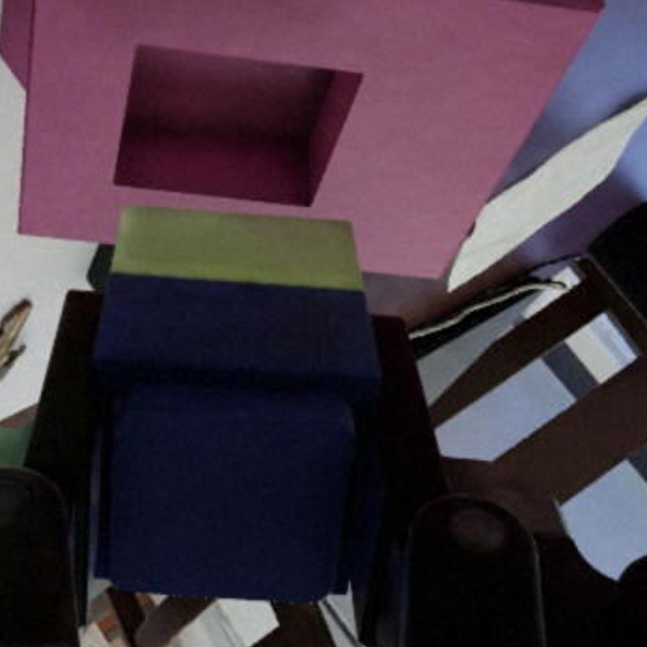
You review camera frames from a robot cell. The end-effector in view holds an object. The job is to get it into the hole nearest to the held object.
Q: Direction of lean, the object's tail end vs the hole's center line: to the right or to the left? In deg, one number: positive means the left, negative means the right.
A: 0
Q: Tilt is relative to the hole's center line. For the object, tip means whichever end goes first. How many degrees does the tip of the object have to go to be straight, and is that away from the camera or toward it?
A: 28°, toward the camera
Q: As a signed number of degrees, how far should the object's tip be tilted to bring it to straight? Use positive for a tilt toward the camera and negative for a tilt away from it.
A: +28°
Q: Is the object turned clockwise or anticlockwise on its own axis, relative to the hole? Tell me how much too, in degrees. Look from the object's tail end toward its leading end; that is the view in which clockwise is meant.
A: anticlockwise, 6°
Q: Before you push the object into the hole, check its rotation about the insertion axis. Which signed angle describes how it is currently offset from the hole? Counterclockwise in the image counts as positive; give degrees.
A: +6°
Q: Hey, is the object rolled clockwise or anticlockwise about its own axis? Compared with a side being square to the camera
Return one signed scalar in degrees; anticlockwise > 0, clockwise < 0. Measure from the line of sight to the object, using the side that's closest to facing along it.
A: -4
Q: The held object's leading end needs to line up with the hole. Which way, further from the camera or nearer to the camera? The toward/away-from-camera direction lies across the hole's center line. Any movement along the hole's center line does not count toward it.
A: nearer
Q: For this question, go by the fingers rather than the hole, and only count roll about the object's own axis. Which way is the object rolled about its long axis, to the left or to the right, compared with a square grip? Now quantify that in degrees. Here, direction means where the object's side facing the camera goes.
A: left, 1°
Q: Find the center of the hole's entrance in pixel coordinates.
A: [230, 132]
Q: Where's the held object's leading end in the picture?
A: [229, 309]
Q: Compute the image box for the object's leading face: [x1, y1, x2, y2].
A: [116, 203, 351, 407]
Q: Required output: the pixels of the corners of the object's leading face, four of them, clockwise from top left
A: [123, 203], [351, 219], [325, 407], [116, 393]
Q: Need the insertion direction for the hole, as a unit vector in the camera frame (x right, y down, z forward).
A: [0.01, -0.81, 0.58]
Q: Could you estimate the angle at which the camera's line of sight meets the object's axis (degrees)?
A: 31°
